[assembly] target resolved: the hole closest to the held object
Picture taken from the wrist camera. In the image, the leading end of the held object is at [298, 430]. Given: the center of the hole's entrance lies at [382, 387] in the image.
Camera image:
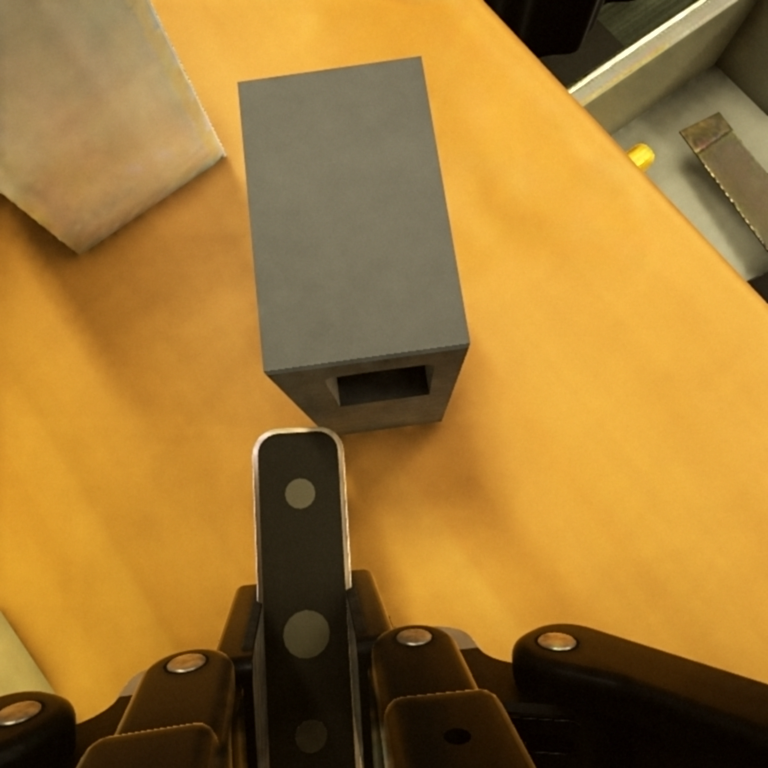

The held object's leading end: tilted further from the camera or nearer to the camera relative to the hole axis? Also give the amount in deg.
Nearer, 5°

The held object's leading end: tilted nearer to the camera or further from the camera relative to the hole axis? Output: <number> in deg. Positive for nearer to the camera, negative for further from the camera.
5

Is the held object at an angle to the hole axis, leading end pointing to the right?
Yes

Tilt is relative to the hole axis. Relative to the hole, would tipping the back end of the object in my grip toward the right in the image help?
Yes

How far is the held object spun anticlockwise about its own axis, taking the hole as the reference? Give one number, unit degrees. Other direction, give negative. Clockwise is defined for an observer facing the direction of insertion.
-9

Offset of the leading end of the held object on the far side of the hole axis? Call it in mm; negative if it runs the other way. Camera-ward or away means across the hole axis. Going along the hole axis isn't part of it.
17

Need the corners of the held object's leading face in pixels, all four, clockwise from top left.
[258, 428], [335, 424], [331, 432], [267, 436]

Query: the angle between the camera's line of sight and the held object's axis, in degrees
86°

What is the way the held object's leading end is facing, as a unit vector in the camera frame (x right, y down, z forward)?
[-0.07, -0.99, 0.14]

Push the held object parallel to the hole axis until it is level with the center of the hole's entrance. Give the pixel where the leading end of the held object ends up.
[296, 414]

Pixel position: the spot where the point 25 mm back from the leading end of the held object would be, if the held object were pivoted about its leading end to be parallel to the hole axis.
[310, 552]
